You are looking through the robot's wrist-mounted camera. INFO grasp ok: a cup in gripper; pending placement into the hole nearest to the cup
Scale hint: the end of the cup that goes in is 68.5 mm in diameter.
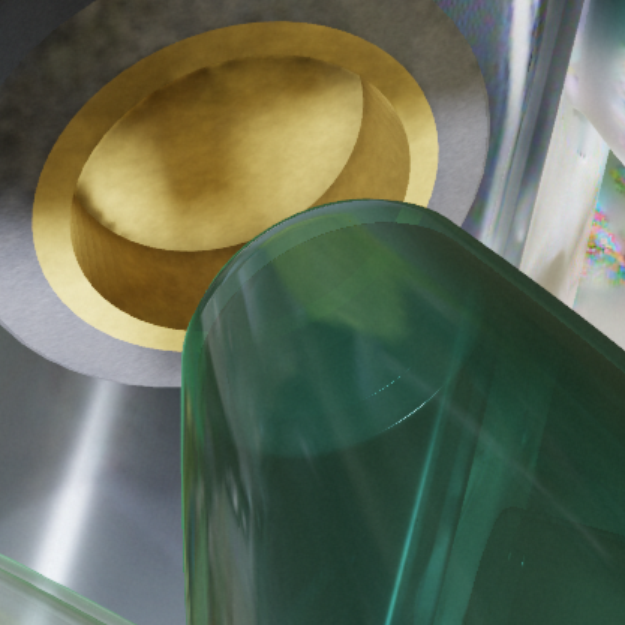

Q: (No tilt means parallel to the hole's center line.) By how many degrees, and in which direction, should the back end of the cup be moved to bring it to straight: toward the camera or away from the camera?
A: 5°, away from the camera

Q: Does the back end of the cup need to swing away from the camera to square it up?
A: Yes

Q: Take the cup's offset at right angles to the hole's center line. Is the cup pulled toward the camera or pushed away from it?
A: pushed

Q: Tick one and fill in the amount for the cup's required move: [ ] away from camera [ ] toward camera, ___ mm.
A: Toward camera, 16.4 mm
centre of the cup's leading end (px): [331, 317]
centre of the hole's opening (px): [251, 208]
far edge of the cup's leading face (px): [368, 401]
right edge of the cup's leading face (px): [460, 254]
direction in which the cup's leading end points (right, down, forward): [-0.33, -0.49, 0.81]
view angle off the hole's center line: 43°
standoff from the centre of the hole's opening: 20.1 mm
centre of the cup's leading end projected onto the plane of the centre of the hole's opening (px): [299, 249]
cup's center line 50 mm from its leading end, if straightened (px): [450, 571]
